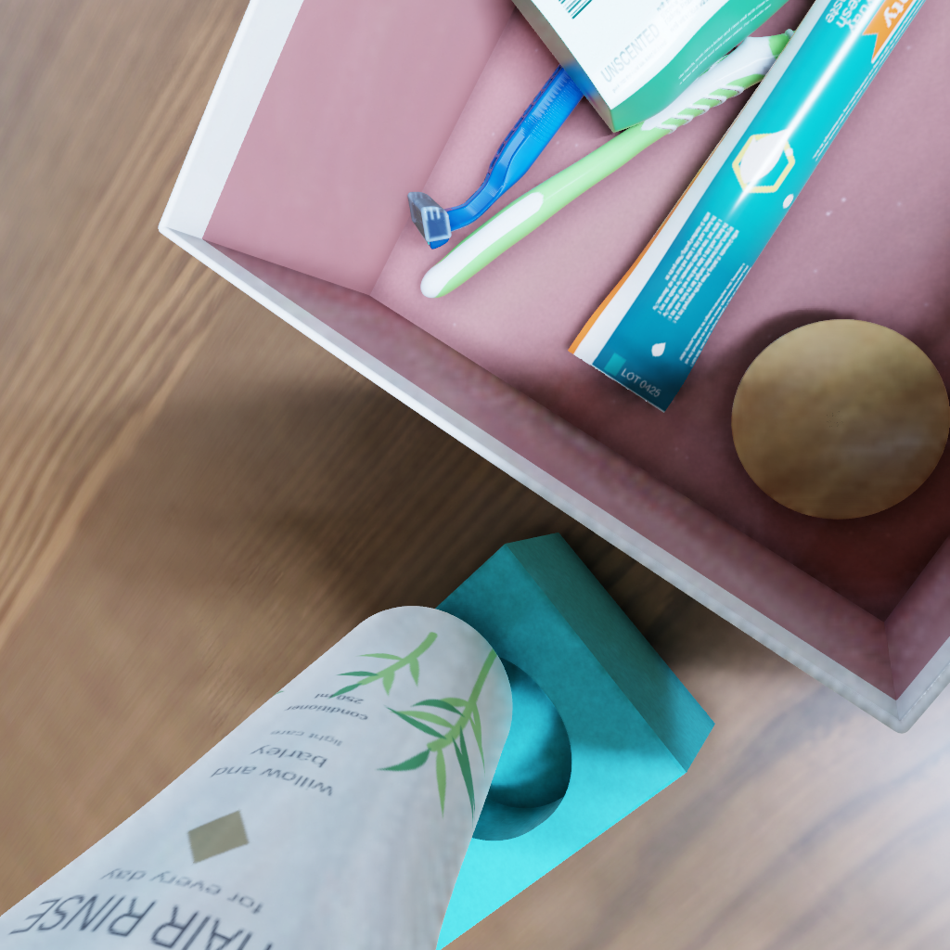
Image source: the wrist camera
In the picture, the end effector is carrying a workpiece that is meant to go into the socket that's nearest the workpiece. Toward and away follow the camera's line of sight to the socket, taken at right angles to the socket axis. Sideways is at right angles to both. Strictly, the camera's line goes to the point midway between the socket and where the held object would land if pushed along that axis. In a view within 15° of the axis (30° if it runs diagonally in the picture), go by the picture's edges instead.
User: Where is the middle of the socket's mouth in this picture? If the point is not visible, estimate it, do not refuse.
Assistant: [477, 745]
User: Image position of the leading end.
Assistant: [422, 694]
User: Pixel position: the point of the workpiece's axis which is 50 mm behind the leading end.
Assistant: [344, 793]
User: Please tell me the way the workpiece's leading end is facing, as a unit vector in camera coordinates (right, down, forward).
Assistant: [0.25, -0.15, 0.96]
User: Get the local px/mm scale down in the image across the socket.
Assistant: 3.9
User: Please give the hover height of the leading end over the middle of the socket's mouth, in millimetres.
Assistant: 9.5 mm
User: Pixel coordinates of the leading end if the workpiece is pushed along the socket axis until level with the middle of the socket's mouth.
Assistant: [439, 686]
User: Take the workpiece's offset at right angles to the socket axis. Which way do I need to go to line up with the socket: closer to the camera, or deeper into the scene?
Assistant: Closer to the camera.
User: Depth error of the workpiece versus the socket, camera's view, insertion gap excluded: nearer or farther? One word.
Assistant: farther
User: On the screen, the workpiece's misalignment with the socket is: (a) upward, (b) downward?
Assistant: (a) upward
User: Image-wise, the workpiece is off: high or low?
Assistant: High
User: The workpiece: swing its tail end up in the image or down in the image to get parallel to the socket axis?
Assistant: Up
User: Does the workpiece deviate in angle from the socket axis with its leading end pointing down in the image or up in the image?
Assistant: Up
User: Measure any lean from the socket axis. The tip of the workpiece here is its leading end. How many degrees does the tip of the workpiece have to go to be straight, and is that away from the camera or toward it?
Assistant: 4°, toward the camera
